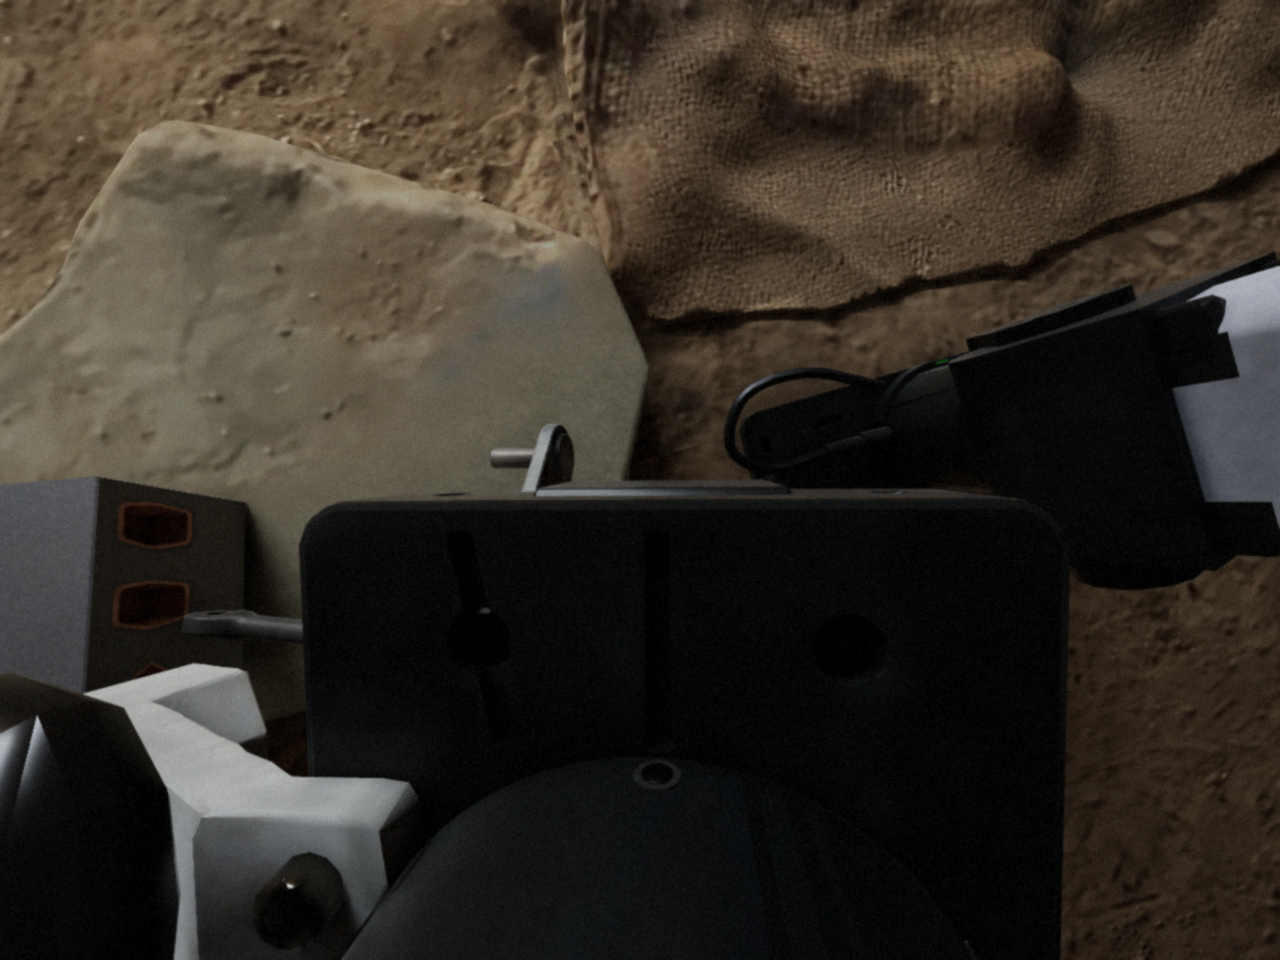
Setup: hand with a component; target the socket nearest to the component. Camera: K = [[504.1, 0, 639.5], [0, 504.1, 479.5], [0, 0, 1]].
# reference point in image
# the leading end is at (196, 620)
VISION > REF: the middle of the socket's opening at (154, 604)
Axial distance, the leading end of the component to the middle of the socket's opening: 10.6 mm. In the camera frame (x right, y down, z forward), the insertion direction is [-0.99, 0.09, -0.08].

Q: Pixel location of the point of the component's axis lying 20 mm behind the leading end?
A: (249, 624)

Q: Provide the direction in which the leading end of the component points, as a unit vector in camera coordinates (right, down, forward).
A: [-0.99, -0.01, 0.17]

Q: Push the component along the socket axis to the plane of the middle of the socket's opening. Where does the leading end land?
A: (162, 624)

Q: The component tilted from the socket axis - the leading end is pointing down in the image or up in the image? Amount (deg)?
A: 8° up

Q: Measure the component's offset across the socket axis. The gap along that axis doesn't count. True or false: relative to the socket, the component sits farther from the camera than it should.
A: True

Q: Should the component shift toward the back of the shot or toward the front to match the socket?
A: Toward the front

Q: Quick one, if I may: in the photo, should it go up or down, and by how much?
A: Up, 6.8 mm

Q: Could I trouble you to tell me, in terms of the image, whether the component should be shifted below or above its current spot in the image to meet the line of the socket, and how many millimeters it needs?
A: Above, 6.8 mm

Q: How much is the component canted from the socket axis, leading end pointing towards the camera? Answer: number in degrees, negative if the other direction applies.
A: -13

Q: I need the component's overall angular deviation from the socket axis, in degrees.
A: 15
